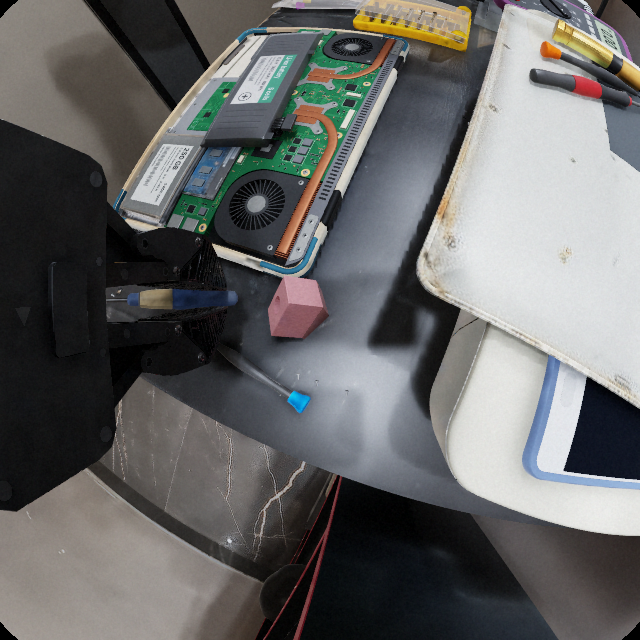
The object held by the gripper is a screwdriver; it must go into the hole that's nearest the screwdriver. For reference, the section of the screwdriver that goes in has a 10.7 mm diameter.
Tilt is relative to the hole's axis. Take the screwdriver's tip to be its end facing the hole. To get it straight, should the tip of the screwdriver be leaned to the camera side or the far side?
Lean it 2.9° to the camera side.

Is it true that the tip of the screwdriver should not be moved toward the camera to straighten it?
No

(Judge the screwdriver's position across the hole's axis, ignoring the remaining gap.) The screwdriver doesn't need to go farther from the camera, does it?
No, it doesn't.

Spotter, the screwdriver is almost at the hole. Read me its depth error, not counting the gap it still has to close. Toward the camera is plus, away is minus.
-8.3 mm

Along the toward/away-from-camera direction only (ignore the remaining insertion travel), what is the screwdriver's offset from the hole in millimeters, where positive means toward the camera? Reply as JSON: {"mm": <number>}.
{"mm": -8.3}

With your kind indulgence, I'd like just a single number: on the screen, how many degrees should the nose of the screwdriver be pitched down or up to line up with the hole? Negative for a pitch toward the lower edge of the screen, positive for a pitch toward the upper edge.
-6.4°

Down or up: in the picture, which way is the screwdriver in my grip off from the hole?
up
